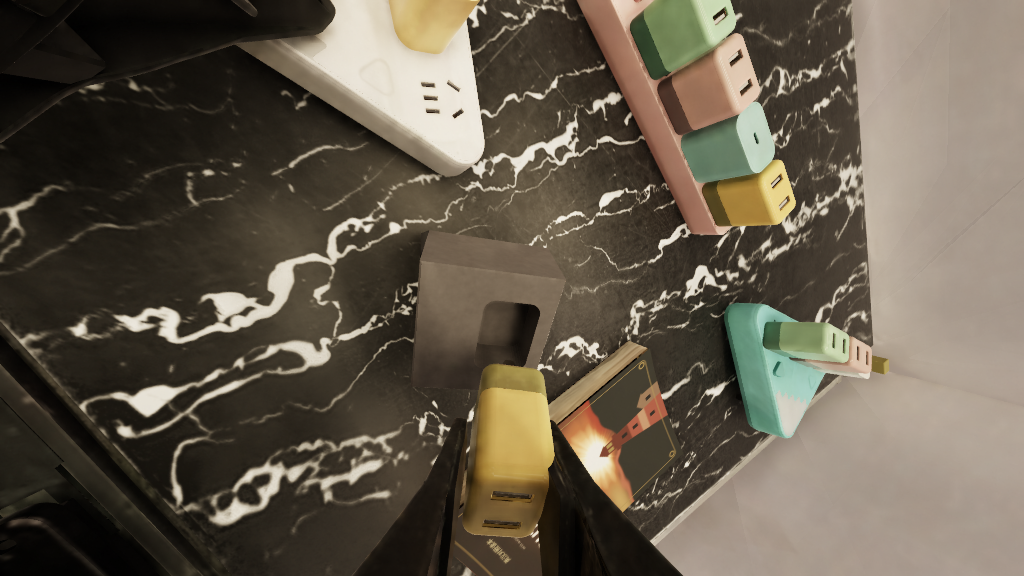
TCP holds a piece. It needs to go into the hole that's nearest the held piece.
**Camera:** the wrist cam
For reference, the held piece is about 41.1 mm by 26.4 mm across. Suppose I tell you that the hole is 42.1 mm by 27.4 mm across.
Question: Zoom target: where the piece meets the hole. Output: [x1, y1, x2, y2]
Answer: [370, 170, 710, 510]
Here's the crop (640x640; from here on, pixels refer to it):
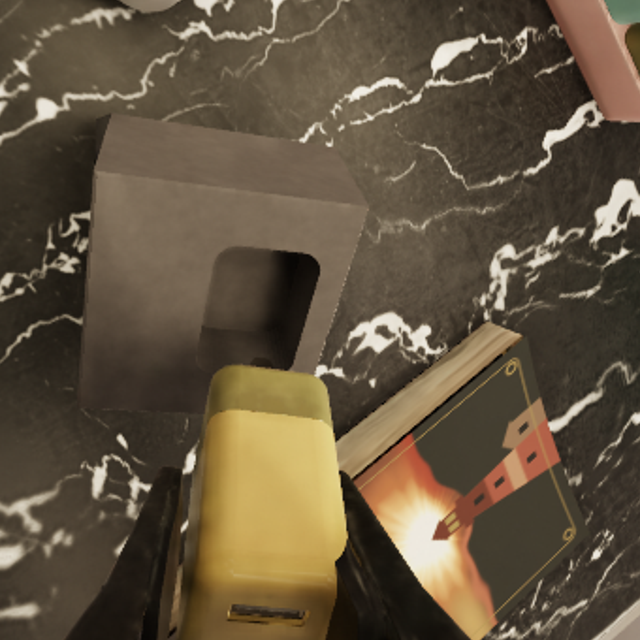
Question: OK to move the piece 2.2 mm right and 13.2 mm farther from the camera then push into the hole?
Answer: No. That move goes the wrong way. Swing the piece's rear end 6 deg right, pivoting on its leading end. Shift the piece 2.2 mm right and 13.2 mm closer to the camera. Then guide it straight in.
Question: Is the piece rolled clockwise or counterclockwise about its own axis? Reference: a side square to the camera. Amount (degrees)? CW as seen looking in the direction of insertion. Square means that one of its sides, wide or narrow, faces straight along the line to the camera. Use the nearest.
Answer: 11 deg clockwise
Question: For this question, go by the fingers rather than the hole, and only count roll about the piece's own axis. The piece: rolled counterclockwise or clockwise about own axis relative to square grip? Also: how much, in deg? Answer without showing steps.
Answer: 6 deg clockwise
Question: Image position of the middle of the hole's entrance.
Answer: (256, 316)
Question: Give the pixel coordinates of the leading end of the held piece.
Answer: (257, 377)
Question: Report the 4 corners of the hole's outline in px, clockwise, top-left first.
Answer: (217, 243), (325, 255), (288, 378), (192, 372)
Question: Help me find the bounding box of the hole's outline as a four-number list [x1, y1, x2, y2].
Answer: [192, 243, 325, 378]
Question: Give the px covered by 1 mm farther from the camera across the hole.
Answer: 3.0
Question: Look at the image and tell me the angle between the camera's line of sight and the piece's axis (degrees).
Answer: 45
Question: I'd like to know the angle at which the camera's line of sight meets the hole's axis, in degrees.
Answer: 39
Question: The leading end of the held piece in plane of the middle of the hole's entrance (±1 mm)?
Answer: No
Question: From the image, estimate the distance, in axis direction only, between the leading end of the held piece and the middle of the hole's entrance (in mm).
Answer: 8.4
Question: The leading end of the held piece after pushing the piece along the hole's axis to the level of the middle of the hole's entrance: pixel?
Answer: (253, 355)
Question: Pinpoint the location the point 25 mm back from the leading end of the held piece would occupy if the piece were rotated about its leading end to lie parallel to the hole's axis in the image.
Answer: (268, 457)
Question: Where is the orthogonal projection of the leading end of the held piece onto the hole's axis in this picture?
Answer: (259, 337)
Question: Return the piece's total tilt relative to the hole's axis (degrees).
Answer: 6
